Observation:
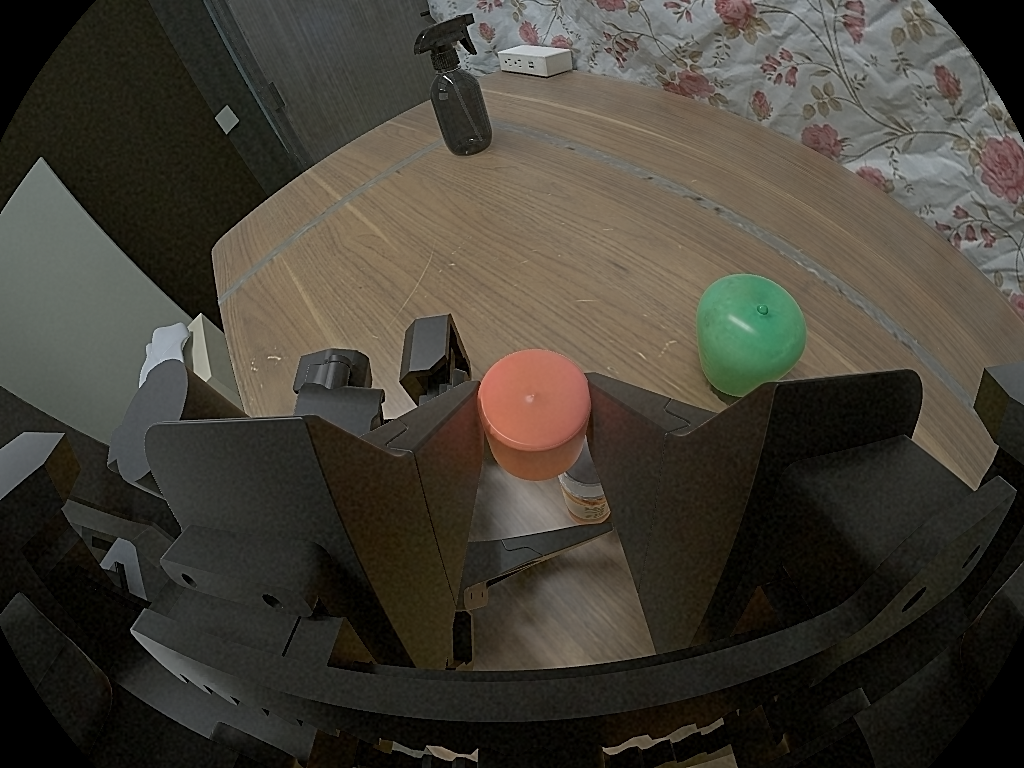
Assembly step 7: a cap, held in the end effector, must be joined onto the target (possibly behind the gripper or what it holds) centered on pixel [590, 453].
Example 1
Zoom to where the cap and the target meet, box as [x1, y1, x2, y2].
[370, 350, 640, 620]
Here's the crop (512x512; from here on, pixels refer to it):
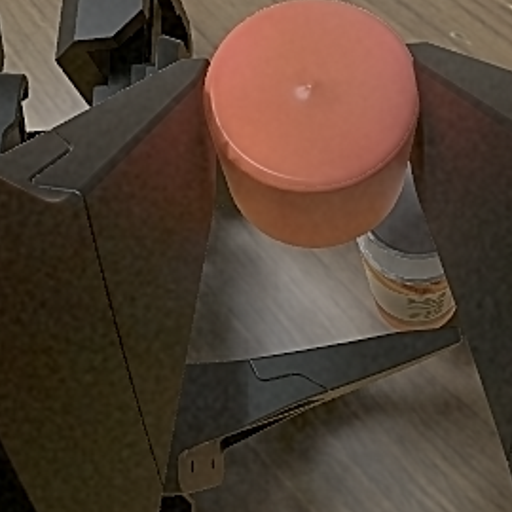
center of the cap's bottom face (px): (315, 161)
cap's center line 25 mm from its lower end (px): (311, 84)
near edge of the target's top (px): (429, 258)
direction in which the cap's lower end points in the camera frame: [0.08, 0.49, 0.87]
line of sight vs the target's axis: 18°
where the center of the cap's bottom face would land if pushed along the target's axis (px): (336, 218)
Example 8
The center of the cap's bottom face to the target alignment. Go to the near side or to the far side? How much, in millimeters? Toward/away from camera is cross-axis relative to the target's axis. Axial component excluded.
far side, 2 mm
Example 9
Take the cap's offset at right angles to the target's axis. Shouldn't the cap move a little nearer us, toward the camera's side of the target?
No
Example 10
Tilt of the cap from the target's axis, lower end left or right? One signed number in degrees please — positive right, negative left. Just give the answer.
-6
